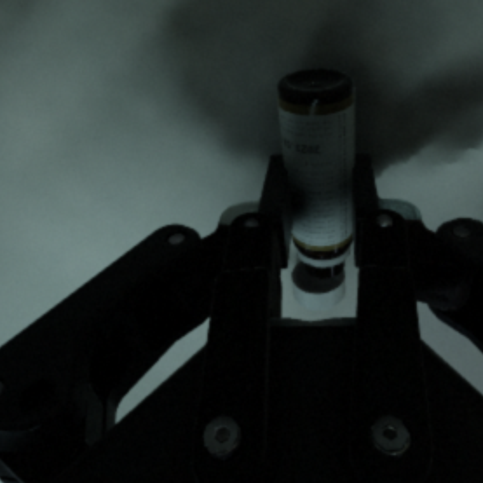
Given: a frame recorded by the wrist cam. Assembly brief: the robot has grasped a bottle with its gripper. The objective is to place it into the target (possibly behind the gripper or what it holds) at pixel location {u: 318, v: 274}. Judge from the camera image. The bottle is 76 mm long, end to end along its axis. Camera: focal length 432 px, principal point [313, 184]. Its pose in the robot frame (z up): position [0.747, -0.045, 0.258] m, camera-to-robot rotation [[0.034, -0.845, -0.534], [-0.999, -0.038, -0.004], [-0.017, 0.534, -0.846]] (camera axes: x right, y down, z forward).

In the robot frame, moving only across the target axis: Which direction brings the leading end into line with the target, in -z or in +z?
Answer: +z
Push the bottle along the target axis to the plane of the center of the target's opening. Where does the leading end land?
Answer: [324, 270]
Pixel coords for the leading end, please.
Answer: [324, 264]
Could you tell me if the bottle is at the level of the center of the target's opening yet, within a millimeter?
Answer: No
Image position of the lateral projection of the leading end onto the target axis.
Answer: [317, 267]
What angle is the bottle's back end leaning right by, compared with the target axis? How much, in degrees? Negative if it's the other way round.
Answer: -0.2
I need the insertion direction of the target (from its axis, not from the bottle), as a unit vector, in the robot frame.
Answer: [-1.00, -0.08, 0.00]
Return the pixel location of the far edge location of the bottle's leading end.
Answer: [323, 250]
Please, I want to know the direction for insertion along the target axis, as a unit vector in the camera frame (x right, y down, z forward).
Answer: [0.05, 0.84, 0.53]
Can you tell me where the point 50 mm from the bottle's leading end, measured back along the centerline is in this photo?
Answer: [318, 155]
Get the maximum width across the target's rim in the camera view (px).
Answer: 45 px
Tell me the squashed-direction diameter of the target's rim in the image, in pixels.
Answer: 31 px
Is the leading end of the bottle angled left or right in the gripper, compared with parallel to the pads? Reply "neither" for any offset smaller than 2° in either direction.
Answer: neither
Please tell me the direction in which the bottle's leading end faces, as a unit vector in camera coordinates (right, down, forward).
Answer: [0.05, 0.83, 0.55]
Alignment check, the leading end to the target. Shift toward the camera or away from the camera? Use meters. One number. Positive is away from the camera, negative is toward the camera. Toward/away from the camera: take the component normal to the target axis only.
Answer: -0.0019
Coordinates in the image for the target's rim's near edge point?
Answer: [318, 290]
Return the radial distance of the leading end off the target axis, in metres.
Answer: 0.0033 m
